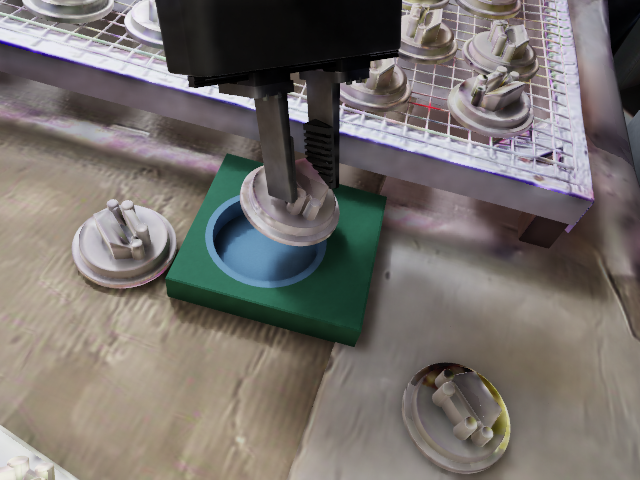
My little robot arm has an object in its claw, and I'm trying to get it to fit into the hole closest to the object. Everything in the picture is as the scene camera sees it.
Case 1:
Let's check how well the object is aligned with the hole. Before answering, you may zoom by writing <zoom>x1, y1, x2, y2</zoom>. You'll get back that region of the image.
<zoom>190, 140, 410, 360</zoom>
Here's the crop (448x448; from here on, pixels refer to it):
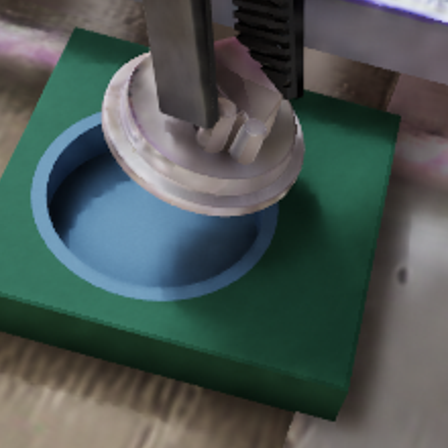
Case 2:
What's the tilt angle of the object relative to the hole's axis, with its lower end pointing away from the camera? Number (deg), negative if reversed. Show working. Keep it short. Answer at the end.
Lower end at (203, 133)
20 mm back along its center line: (221, 92)
If it were straight, that would be at (210, 91)
The difference has a component of 1.1 px further from the camera
At about 2.34 px/mm, that's 1.1 / 2.34 = 0.5 mm
Its rear end leans asin(0.5 / 20) = 1° that way, so its lower end points nearer to the camera
=> -1
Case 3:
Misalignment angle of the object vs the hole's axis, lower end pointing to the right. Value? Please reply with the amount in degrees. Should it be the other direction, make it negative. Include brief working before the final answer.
Lower end at (203, 133)
20 mm back along its center line: (221, 92)
If it were straight, that would be at (210, 91)
The difference has a component of 10.8 px to the right
At about 3.22 px/mm, that's 10.8 / 3.22 = 3.4 mm
Its rear end leans asin(3.4 / 20) = 10° that way, so its lower end points to the left
=> -10
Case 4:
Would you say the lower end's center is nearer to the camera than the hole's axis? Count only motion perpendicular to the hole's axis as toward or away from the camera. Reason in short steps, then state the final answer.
Lower end at (203, 133), hole at (156, 196)
Gap along the axis ≈ 23.4 mm
Pushed straight in, it lands at (195, 178)
Its miss has a component of 23.8 px further from the camera
Scale that way ≈ 2.32 px/mm
Offset = 23.8 / 2.32 = 10.3 mm
=> no
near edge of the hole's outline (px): (141, 286)
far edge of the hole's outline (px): (170, 116)
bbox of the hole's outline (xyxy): [45, 114, 263, 288]
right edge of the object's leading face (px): (300, 160)
